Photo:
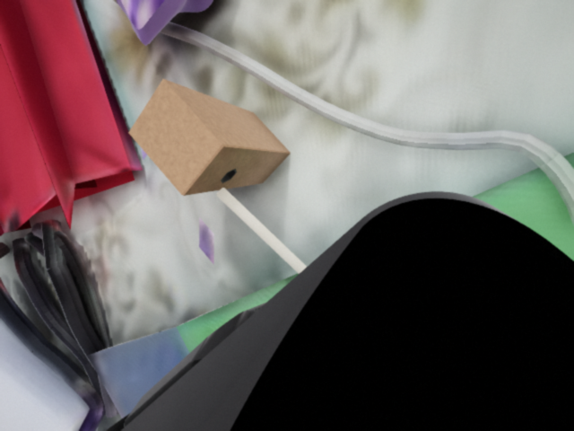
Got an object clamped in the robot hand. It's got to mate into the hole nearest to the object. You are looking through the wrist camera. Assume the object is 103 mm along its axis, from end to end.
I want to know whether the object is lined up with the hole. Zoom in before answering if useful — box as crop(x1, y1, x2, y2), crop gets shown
crop(180, 140, 310, 270)
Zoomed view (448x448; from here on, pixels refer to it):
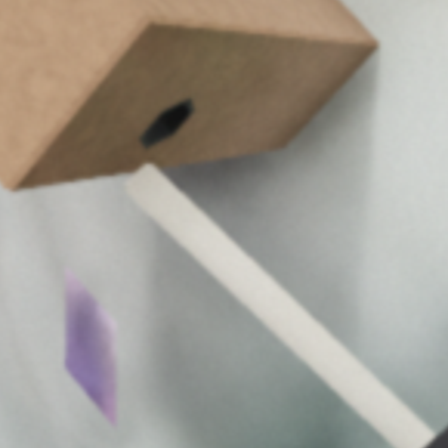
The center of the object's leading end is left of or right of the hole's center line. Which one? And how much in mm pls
5.7 mm left
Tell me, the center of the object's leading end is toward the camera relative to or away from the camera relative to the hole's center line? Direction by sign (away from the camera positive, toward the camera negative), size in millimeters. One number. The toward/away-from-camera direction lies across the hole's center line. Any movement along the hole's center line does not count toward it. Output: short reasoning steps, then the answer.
Leading end at [135, 175], hole at [167, 123]
Gap along the axis ≈ 1.7 mm
Pushed straight in, it lands at [124, 162]
Its miss has a component of 1.9 px away from the camera
Scale that way ≈ 3.33 px/mm
Offset = 1.9 / 3.33 = 0.6 mm
Answer: +0.6
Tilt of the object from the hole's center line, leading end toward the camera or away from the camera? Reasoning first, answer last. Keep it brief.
If it were straight, the object would be seen about 72° from end-on
It's seen about 82° from end-on
Its back end leans 82 - 72 = 10° away from the camera, so its leading end points toward the camera
Answer: toward
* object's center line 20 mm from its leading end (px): [281, 314]
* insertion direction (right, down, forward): [-0.66, -0.74, 0.10]
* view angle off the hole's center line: 71°
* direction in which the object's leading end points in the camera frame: [-0.72, -0.69, -0.08]
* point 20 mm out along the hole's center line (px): [300, 273]
